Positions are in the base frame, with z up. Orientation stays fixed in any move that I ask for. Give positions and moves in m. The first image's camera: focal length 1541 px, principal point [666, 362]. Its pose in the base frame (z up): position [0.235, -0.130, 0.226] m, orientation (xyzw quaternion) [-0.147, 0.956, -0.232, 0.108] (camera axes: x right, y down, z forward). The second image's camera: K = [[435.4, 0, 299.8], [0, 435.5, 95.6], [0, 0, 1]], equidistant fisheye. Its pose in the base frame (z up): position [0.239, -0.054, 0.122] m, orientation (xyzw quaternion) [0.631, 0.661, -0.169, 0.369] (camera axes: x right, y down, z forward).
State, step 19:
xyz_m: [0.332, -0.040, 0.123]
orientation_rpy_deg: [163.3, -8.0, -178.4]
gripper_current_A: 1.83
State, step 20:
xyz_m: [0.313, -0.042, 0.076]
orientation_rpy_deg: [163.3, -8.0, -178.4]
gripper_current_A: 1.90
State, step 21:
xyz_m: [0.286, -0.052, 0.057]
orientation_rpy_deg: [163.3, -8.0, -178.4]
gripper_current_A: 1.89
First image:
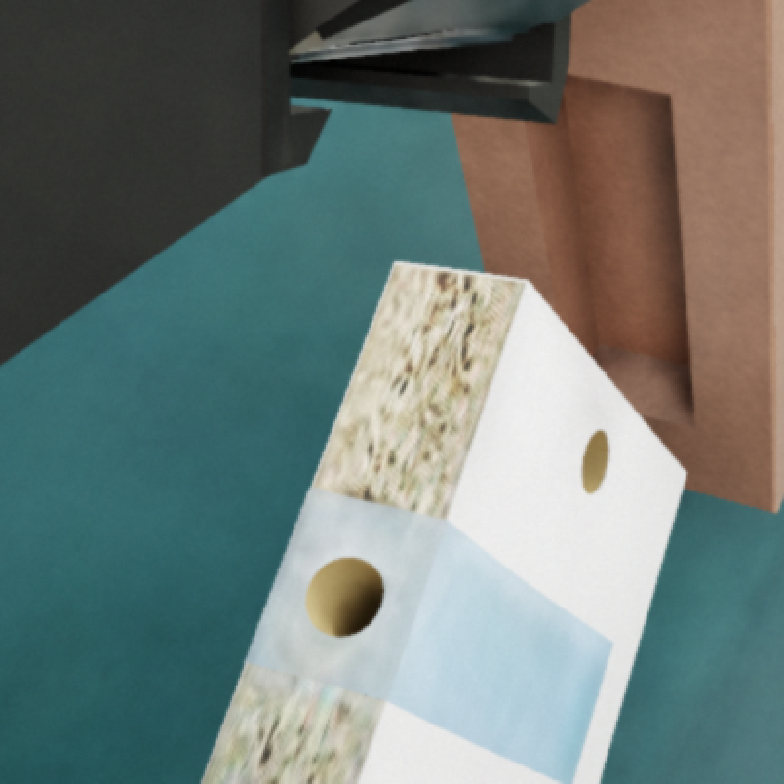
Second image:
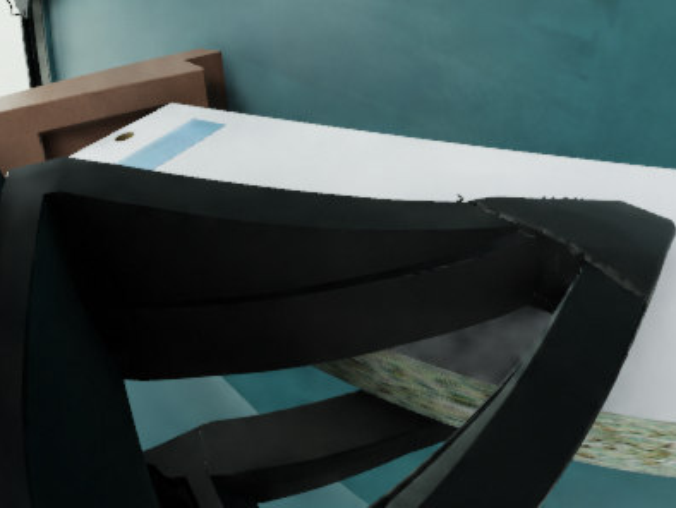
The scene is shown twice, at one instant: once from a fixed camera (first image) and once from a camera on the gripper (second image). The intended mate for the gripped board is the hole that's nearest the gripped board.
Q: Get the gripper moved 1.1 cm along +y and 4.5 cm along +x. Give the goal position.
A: [0.331, -0.041, 0.057]
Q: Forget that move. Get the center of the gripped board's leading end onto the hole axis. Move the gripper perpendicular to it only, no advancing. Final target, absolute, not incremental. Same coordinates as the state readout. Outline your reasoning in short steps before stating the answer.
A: Now at [0.286, -0.052, 0.057]
Move by [0.000, 0.000, 0.001]
x: 0.286 + 0.000 = 0.286
y: -0.052 + 0.000 = -0.052
z: 0.057 + 0.001 = 0.058
Answer: [0.286, -0.052, 0.058]
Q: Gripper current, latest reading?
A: 1.89 A
